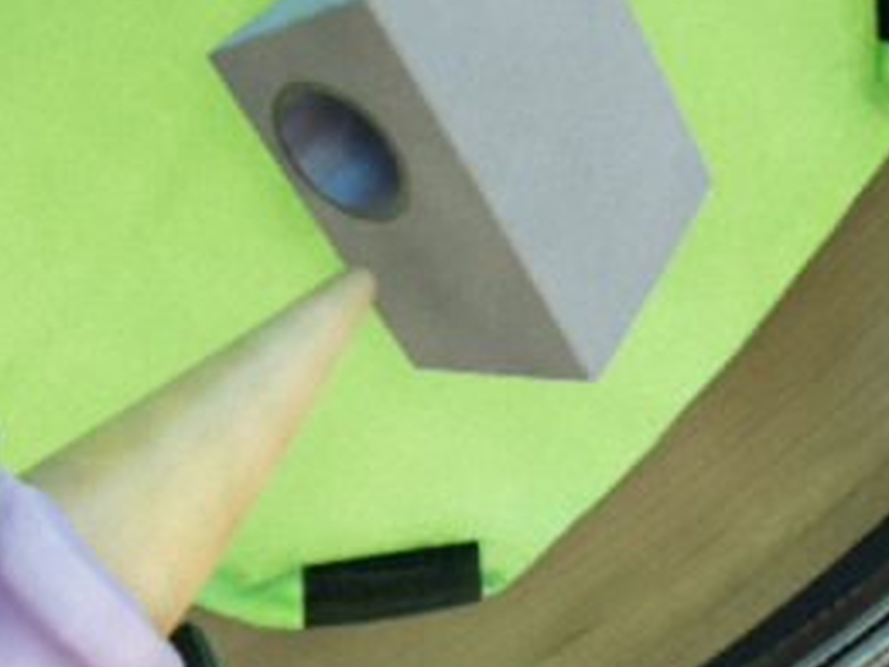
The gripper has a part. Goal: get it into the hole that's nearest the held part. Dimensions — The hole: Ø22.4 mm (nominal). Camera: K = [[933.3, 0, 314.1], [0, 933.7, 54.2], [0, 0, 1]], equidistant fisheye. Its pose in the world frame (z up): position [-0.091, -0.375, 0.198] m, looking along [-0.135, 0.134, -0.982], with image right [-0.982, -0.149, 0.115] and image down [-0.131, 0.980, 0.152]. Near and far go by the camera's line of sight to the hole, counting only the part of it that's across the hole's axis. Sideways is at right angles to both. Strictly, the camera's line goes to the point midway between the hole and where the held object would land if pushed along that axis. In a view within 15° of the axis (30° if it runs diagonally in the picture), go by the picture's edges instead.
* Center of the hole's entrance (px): (338, 154)
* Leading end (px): (368, 272)
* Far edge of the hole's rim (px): (313, 184)
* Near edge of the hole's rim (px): (366, 119)
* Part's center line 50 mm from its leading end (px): (119, 524)
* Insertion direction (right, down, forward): [0.62, -0.52, 0.59]
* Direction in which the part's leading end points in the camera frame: [0.65, -0.57, 0.51]
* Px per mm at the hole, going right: 6.8
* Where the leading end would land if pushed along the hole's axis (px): (404, 232)
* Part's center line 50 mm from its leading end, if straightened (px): (124, 525)

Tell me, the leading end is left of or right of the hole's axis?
Right

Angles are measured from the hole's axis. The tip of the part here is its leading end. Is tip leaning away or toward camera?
toward

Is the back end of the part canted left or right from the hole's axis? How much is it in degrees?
0 degrees

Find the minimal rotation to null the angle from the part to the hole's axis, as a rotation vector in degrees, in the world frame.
[4, -3, -2]

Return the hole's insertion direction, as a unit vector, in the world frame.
[-0.62, -0.52, -0.59]

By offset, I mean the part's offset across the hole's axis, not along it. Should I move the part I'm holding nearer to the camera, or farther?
I should move it nearer.
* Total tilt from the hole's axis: 6 degrees
